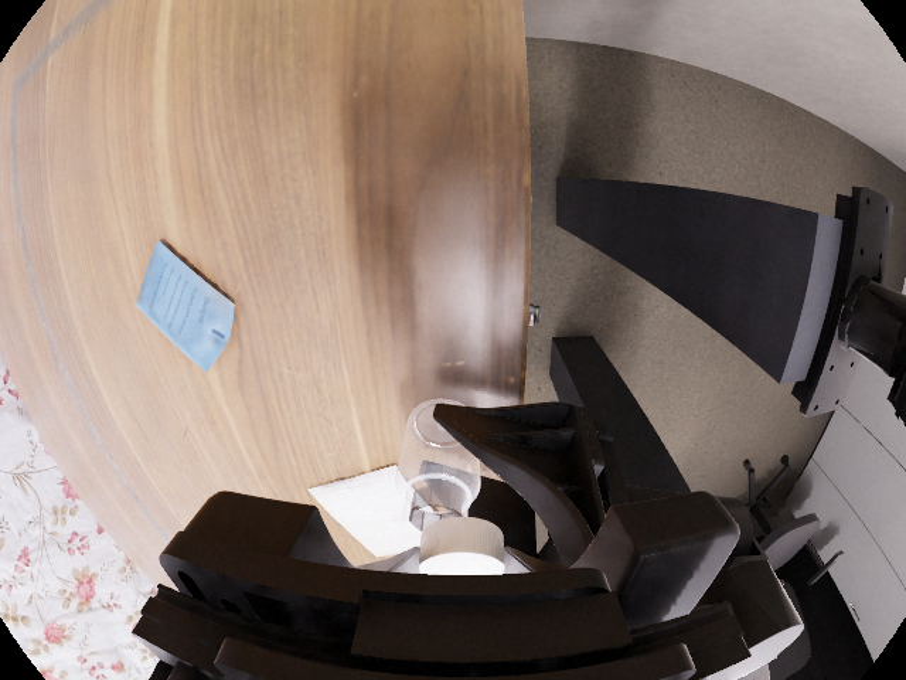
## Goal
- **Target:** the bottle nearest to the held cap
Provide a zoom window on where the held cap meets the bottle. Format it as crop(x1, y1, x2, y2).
crop(380, 440, 580, 640)
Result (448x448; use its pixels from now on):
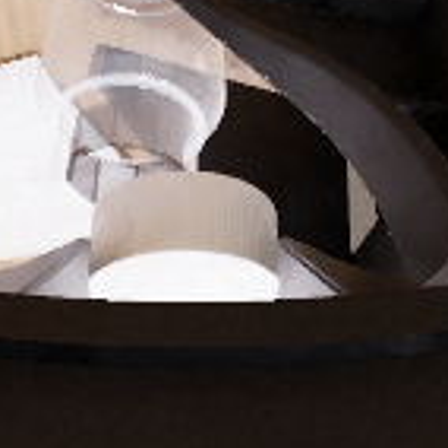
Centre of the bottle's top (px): [122, 178]
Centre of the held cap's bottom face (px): [184, 221]
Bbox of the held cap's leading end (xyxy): [92, 170, 275, 263]
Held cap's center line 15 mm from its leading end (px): [183, 284]
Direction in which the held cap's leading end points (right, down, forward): [0.02, -0.45, 0.89]
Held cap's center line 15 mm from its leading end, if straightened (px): [182, 283]
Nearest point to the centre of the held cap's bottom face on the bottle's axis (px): [118, 232]
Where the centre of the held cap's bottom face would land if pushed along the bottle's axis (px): [185, 166]

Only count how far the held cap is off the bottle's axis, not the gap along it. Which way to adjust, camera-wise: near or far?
Far.
